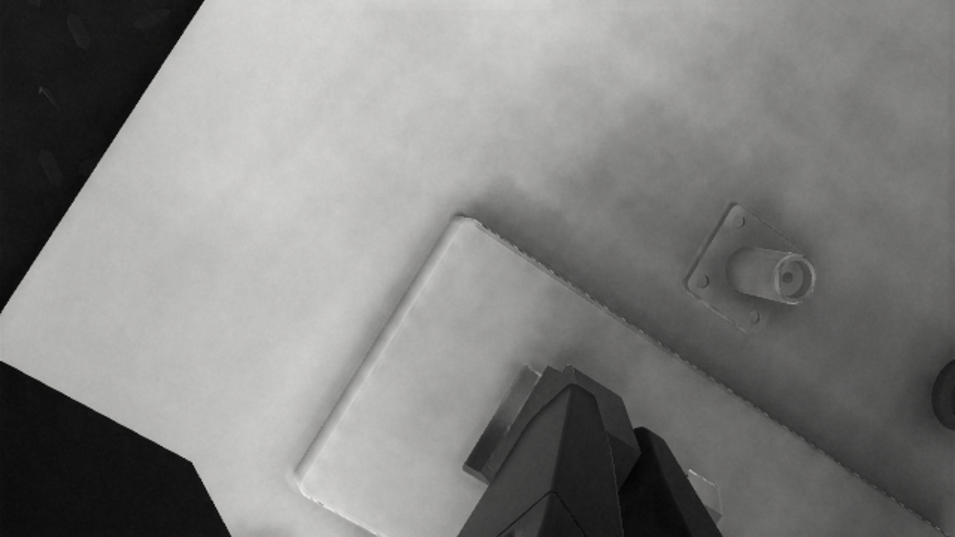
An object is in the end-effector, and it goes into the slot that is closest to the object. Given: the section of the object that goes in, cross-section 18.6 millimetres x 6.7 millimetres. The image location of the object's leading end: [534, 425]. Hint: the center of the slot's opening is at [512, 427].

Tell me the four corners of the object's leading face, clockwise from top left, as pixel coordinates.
[547, 365], [580, 385], [521, 485], [487, 466]

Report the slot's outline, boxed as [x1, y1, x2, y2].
[461, 364, 561, 490]

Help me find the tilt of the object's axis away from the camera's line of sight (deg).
25

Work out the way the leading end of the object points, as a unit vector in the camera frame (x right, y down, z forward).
[-0.30, -0.10, 0.95]

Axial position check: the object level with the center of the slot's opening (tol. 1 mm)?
no

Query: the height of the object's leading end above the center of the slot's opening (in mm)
2.7

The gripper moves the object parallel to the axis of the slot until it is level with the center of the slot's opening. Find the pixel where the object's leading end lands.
[528, 421]

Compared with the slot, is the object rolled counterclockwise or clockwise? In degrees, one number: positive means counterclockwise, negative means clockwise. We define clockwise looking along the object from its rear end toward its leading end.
1

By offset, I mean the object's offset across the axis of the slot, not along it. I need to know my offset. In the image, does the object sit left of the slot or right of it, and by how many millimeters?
Right of it, 2.8 mm

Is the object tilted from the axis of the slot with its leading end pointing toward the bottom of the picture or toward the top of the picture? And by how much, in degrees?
0°

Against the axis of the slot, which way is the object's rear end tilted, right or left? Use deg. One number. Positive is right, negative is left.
0

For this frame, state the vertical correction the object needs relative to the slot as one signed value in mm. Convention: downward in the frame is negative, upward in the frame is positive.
-0.8 mm

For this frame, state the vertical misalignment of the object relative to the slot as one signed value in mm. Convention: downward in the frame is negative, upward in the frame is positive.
+0.8 mm
